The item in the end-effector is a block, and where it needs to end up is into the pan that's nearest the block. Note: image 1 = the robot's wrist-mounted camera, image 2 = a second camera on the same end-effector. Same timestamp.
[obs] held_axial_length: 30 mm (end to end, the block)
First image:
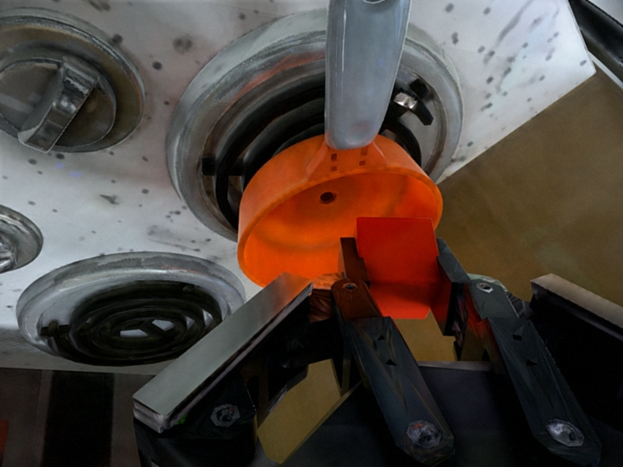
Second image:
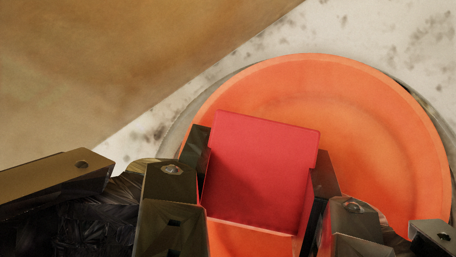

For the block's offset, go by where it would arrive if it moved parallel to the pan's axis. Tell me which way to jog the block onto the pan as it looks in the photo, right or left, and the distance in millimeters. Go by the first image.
Left, 18 millimeters
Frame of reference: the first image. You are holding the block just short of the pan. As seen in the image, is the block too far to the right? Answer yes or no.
Yes
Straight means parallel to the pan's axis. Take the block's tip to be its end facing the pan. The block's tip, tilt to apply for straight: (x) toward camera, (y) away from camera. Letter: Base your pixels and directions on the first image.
x
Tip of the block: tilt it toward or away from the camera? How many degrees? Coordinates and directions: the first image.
Toward, 5°
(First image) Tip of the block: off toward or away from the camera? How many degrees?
Away, 5°
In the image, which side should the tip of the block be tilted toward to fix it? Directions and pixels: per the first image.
Left
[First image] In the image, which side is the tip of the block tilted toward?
Right
